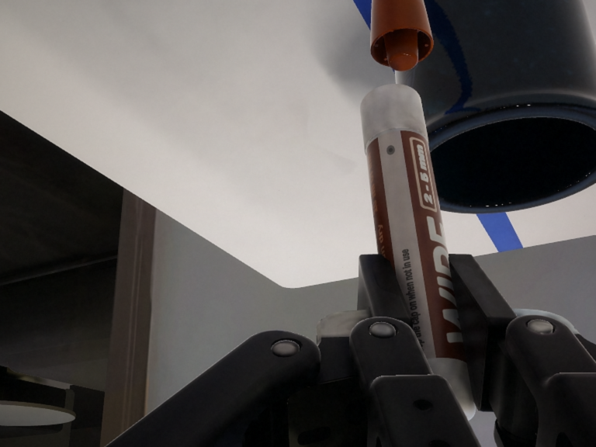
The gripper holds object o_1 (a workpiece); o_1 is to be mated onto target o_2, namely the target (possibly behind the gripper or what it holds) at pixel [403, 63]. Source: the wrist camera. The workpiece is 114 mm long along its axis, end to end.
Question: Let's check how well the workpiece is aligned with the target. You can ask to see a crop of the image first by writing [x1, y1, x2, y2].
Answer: [280, 20, 500, 240]
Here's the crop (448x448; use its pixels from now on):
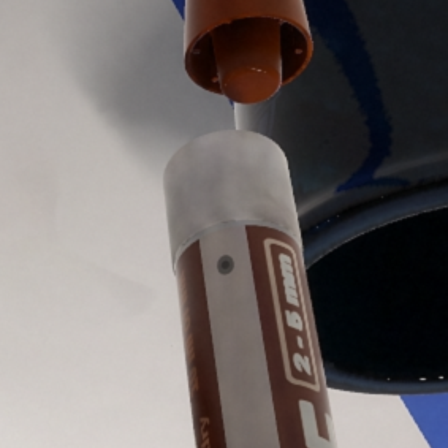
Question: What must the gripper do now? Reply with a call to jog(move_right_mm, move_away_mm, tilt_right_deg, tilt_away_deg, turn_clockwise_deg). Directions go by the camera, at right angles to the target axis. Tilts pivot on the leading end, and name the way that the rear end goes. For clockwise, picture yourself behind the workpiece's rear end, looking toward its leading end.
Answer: jog(5.0, -2.8, -3, 8, 0)
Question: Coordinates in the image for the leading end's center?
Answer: (224, 173)
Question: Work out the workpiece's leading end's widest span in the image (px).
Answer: 126 px
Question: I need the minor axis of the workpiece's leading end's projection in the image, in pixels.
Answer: 83 px
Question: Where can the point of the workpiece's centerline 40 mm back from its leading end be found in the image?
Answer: (259, 407)
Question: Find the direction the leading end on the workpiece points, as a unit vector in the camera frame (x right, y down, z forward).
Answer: [-0.04, -0.84, 0.54]
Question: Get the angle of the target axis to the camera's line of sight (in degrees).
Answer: 53°
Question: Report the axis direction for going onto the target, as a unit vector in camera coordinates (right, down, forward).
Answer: [-0.02, -0.91, 0.41]
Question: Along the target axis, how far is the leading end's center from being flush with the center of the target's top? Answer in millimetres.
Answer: 12.0 mm
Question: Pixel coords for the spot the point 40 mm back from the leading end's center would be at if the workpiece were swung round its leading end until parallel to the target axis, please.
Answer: (247, 428)
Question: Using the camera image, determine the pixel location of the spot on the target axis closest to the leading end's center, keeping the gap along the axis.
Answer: (258, 157)
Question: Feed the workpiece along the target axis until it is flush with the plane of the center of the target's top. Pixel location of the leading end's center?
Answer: (218, 104)
